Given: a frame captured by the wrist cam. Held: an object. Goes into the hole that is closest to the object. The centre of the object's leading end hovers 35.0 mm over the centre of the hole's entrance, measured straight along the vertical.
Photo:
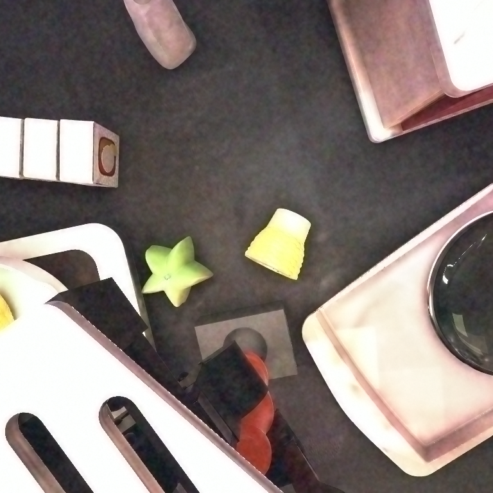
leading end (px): (242, 374)
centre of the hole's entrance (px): (244, 349)
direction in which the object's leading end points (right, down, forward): [-0.01, -0.04, 1.00]
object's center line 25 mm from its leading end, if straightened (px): (239, 398)
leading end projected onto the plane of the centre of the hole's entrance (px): (245, 350)
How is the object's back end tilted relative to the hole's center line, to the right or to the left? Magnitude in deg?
3° right
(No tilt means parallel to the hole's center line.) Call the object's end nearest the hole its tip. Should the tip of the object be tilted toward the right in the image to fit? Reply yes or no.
yes
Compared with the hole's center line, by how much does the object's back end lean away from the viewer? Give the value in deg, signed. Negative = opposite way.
-5
